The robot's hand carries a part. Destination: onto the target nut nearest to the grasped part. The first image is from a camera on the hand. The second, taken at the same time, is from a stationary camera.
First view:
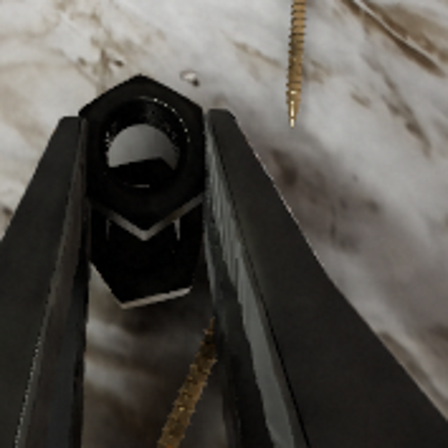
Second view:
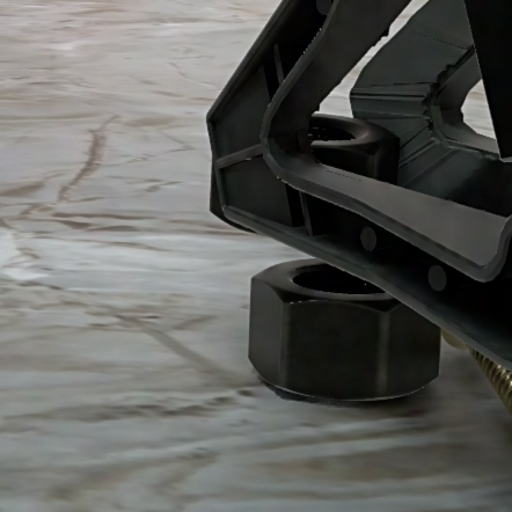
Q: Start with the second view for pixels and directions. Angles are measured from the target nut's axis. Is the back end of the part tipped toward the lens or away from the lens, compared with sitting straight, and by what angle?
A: Toward the lens, 2°

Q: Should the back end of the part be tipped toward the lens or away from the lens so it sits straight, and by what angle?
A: Away from the lens, 2°

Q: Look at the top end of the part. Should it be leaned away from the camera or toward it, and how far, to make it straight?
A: Away from the camera, 2 degrees

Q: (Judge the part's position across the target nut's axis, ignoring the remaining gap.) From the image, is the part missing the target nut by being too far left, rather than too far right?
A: Yes

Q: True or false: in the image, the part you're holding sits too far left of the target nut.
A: True

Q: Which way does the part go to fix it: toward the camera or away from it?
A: Toward the camera, 6.8 mm.

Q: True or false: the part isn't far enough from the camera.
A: False
